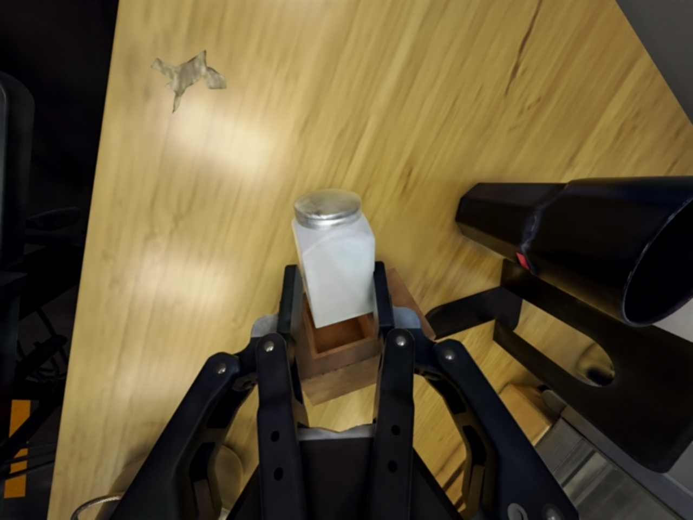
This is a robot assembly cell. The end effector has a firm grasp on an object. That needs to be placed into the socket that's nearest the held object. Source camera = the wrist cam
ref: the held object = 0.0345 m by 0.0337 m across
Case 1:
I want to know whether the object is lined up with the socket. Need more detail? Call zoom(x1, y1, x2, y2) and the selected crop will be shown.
zoom(270, 140, 510, 380)
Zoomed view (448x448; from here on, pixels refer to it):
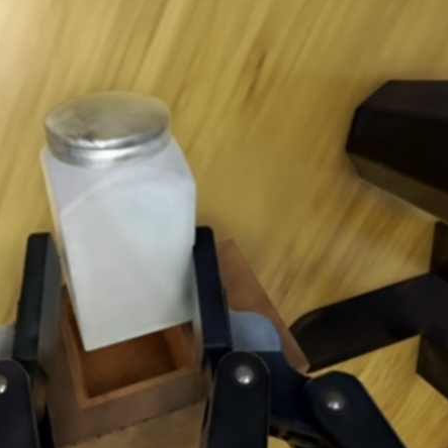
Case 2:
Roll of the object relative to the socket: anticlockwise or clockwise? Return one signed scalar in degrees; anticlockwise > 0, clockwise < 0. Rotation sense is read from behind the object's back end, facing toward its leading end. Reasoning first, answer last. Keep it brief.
Across its leading end, its midline runs from (74, 312) to (173, 285)
Matched to the socket, that would run from (74, 312) to (173, 286)
So it's rolled about 1° anticlockwise
So: 1
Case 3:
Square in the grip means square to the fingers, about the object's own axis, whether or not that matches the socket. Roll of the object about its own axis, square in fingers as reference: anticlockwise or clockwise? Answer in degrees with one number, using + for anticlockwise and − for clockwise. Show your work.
Across its leading end, its midline runs from (74, 312) to (173, 285)
Square in the fingers, that would run from (73, 301) to (176, 296)
So it's rolled about 17° anticlockwise
So: 17
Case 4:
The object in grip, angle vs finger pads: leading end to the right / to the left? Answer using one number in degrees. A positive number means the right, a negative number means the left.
0
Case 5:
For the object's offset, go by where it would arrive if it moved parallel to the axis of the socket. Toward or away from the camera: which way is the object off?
Away from the camera
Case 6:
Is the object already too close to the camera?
No
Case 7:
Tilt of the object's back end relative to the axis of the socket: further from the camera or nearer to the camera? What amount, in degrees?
further, 11 degrees
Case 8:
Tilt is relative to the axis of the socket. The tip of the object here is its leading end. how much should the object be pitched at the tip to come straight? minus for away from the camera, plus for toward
-11°
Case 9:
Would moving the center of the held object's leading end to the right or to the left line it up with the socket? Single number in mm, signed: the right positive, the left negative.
-1.0
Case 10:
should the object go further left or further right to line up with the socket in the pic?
further left
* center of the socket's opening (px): (126, 332)
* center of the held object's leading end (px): (125, 298)
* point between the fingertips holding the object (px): (122, 243)
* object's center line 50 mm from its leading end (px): (112, 167)
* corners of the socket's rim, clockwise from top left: (63, 305), (159, 277), (196, 363), (85, 400)
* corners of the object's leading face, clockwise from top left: (65, 279), (156, 256), (193, 321), (85, 352)
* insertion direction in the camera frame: [0.03, 0.68, 0.73]
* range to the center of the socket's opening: 15.3 cm
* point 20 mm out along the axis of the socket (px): (122, 300)
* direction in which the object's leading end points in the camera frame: [0.05, 0.81, 0.59]
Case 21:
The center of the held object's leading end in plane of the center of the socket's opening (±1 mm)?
no
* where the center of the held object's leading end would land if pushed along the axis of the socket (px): (126, 313)
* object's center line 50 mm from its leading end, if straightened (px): (112, 188)
